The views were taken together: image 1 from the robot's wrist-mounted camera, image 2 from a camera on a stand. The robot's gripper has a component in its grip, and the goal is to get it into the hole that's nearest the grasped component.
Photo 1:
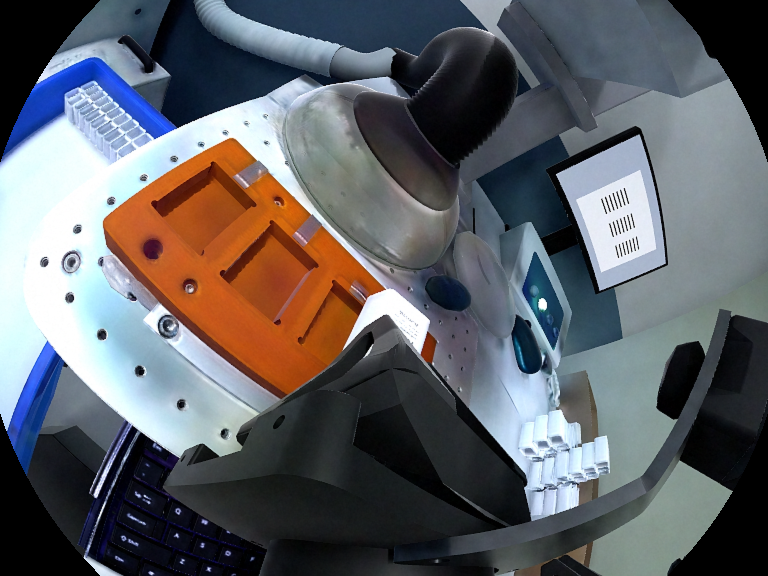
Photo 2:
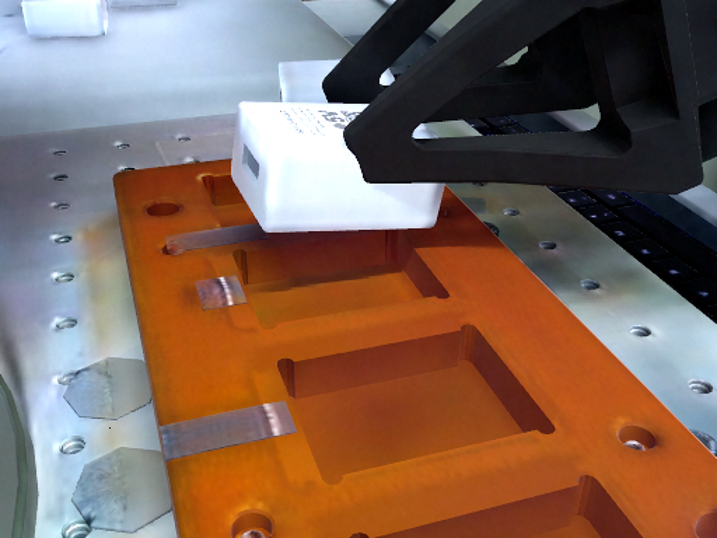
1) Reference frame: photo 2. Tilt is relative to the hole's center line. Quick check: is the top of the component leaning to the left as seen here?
No.
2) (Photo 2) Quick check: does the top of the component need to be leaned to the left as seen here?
Yes.
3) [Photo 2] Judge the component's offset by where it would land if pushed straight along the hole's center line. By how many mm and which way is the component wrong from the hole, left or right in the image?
1.9 mm left
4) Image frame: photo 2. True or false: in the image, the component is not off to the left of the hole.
False
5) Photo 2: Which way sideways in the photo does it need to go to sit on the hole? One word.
right
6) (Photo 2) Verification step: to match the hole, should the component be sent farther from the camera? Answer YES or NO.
NO
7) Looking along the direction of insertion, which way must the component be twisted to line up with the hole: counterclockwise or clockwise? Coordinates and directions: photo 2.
clockwise
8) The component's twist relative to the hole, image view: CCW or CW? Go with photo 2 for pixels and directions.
CCW
